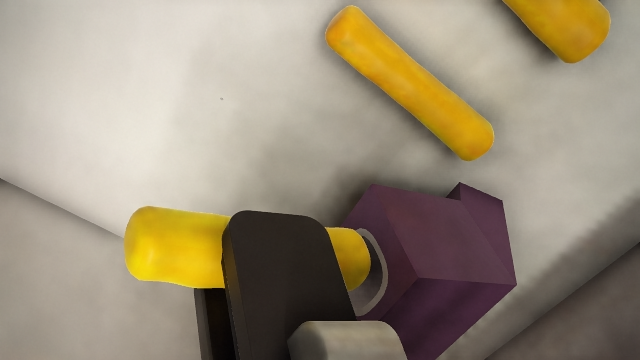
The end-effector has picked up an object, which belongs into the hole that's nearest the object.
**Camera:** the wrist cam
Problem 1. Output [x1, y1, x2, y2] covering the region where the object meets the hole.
[160, 10, 510, 360]
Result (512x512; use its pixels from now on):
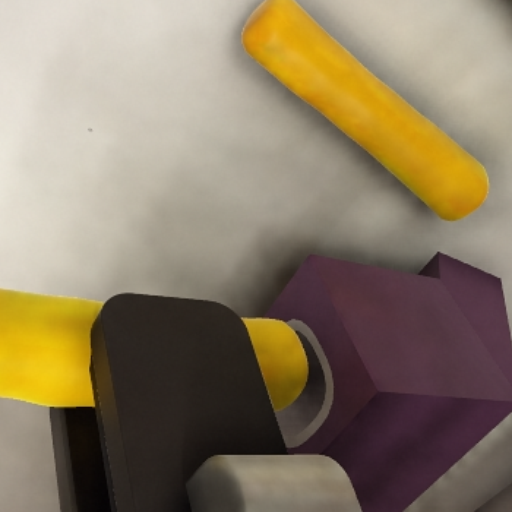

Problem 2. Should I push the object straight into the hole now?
No. Move the object 2.7 mm toward the bottom of the picture and 7.4 mm to the far side. Then guide it straight in.

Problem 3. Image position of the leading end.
[289, 366]

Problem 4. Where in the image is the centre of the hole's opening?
[290, 382]

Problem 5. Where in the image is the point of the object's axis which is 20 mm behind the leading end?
[179, 356]

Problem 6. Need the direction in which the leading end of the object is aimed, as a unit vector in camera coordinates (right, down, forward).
[0.85, 0.15, 0.51]

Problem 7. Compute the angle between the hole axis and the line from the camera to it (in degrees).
53 degrees

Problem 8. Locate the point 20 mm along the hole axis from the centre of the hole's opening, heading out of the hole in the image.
[190, 374]

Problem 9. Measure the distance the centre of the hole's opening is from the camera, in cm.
13.4 cm

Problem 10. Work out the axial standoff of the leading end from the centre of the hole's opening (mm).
6.1 mm

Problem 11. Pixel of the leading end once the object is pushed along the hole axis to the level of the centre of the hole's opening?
[318, 368]

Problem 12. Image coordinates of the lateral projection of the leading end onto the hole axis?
[261, 380]
